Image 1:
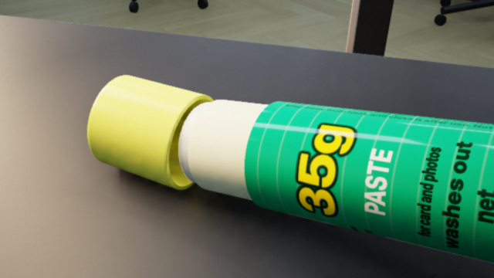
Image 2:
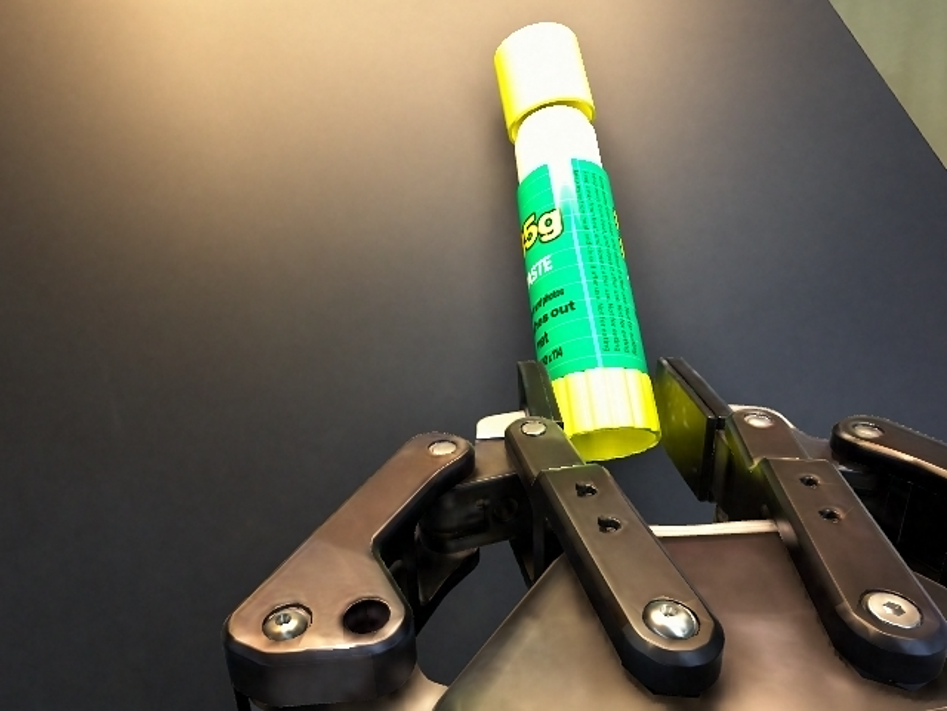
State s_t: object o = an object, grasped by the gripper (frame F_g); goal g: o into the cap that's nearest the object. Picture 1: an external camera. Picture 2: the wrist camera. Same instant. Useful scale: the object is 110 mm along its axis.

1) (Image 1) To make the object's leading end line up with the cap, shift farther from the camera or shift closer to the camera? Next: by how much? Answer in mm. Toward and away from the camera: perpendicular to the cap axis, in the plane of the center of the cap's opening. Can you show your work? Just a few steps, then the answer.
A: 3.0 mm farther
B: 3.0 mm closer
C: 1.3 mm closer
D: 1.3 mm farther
Image 1: leading end at [204, 142], cap at [194, 143]
Image 2: leading end at [553, 133], cap at [551, 126]
Let g be the gap along the axis, d the offset away from image 1's camera, and s the offset downward in image 1
s ≈ -0.9 mm
In image 1 it looks 2.7 mm out along the axis: 0.89 g + 0.46 d = 2.7
In image 2 it looks -0.1 mm across the axis (right is positive): 0.63 d - 0.78 s = -0.1
Solving: g = 3.7 mm, d = -1.3 mm
Answer: D
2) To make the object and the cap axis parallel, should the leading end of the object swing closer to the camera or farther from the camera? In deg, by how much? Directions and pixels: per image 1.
11° closer
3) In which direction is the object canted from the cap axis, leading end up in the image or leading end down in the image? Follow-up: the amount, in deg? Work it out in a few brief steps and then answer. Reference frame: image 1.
Leading end at [204, 142]
50 mm back along its center line: [362, 170]
If it were straight, that would be at [366, 192]
The difference has a component of 19.2 px up in the image
At about 3.89 px/mm, that's 19.2 / 3.89 = 4.9 mm
Its tail end leans asin(4.9 / 50) = 6° that way, so its leading end points down in the image
Answer: 6° down
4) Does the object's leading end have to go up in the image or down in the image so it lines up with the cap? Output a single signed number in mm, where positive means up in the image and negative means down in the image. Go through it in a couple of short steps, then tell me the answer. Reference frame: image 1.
Leading end at [204, 142], cap at [194, 143]
Gap along the axis ≈ 3.7 mm
Pushed straight in, it lands at [193, 139]
Its miss has a component of 3.0 px up in the image
Scale that way ≈ 3.28 px/mm
Offset = 3.0 / 3.28 = 0.9 mm
Answer: -0.9
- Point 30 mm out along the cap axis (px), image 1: [284, 170]
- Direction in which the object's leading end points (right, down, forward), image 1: [-0.83, -0.13, 0.54]
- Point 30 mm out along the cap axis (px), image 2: [569, 205]
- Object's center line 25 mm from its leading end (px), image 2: [562, 191]
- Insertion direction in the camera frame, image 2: [-0.17, -0.96, 0.24]
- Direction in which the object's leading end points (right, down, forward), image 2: [-0.07, -0.90, 0.43]
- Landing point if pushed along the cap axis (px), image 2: [551, 123]
